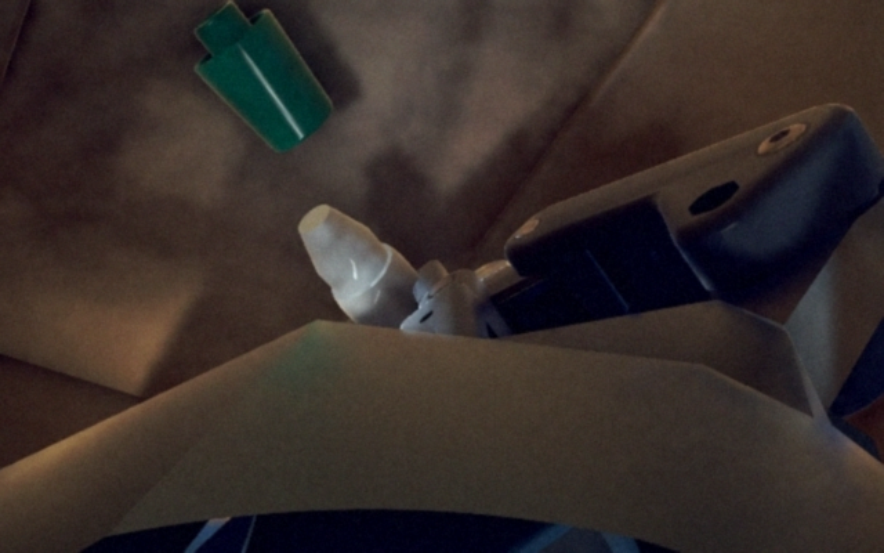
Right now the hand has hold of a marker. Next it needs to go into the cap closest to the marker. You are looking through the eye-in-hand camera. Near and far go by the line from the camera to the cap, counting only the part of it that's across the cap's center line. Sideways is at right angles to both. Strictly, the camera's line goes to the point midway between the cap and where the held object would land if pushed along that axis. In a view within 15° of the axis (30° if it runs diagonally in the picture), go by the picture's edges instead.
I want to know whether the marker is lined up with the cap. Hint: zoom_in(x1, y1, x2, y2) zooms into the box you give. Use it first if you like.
zoom_in(200, 30, 550, 380)
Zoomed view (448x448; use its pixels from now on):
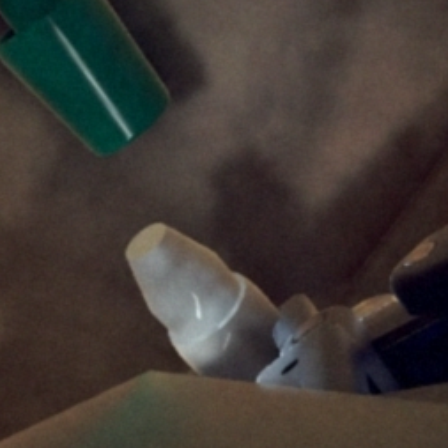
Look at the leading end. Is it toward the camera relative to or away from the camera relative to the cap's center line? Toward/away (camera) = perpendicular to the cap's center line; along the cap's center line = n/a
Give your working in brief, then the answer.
Leading end at [145, 241], cap at [133, 125]
Gap along the axis ≈ 11.5 mm
Pushed straight in, it lands at [97, 187]
Its miss has a component of 24.6 px toward the camera
Scale that way ≈ 1.59 px/mm
Offset = 24.6 / 1.59 = 15.5 mm
Answer: toward
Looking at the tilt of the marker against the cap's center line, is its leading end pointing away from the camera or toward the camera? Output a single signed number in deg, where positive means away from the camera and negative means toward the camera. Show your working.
Leading end at [145, 241]
30 mm back along its center line: [250, 354]
If it were straight, that would be at [253, 363]
The difference has a component of 8.0 px away from the camera
At about 2.79 px/mm, that's 8.0 / 2.79 = 2.9 mm
Its rear end leans asin(2.9 / 30) = 6° that way, so its leading end points toward the camera
Answer: -6
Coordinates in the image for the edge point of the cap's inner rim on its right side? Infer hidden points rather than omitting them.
[166, 97]
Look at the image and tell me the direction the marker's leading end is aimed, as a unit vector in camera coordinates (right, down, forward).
[-0.52, -0.63, -0.58]
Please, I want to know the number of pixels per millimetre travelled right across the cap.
5.9
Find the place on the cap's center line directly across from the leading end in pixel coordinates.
[175, 176]
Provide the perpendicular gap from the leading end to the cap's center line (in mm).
18.8 mm
